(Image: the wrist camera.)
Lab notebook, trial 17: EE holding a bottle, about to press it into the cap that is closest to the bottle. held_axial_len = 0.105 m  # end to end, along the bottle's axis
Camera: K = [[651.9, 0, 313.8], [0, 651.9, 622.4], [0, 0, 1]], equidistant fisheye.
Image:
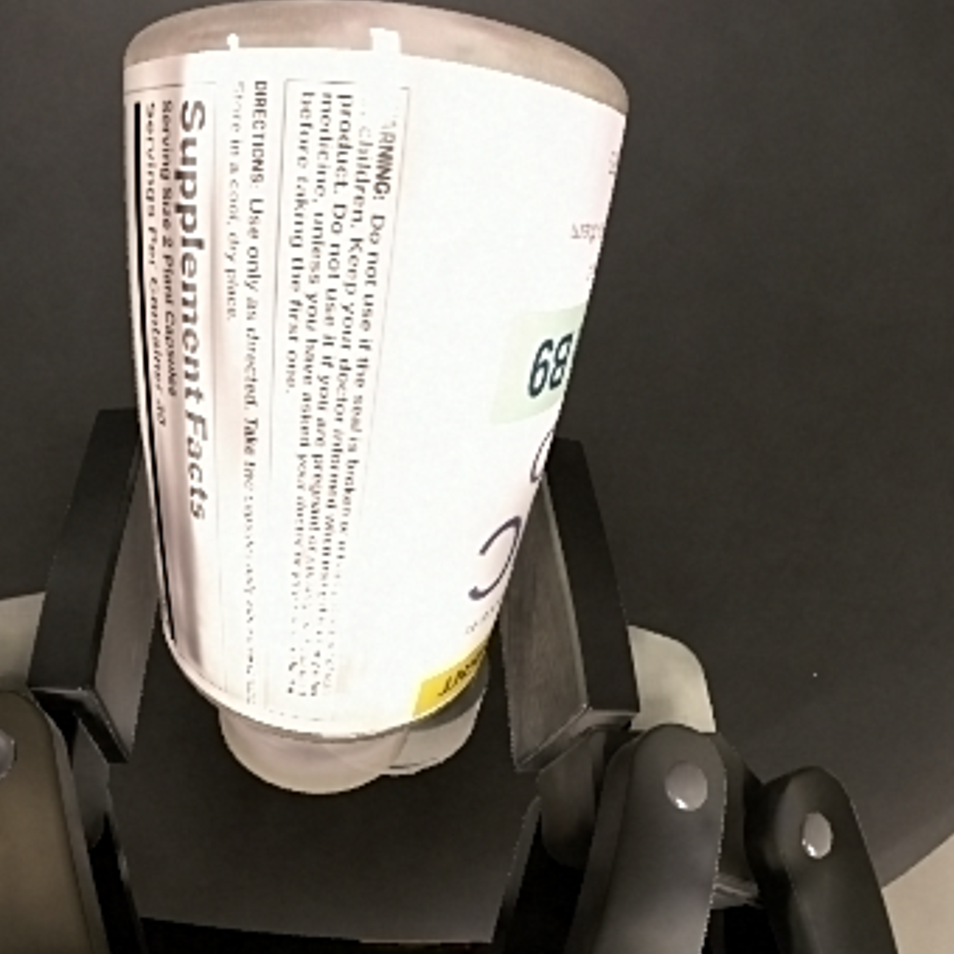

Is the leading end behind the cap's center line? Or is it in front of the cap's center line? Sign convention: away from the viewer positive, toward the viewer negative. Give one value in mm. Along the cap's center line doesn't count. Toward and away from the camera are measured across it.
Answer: -20
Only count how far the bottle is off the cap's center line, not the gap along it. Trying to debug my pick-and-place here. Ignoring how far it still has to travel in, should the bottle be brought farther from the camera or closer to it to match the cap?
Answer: Farther
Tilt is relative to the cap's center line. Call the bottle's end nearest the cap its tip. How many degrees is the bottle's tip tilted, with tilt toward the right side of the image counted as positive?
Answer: -3.7°
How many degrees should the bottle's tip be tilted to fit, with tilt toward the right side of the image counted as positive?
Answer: 3.7°
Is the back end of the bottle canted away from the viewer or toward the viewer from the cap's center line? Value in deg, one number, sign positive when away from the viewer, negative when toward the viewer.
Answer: -0.8
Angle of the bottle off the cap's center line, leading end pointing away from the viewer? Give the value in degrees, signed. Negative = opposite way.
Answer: 0.8
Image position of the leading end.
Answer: [315, 711]
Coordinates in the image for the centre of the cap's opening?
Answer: [395, 656]
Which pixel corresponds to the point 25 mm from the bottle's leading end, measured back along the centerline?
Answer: [325, 612]
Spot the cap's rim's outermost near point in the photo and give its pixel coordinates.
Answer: [394, 722]
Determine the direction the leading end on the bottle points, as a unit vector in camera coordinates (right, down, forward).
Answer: [-0.06, 0.72, 0.69]
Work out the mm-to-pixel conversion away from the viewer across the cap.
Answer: 3.4
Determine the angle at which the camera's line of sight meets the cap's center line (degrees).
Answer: 44.6 deg
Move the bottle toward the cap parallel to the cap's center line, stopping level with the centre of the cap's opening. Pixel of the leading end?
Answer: [315, 725]
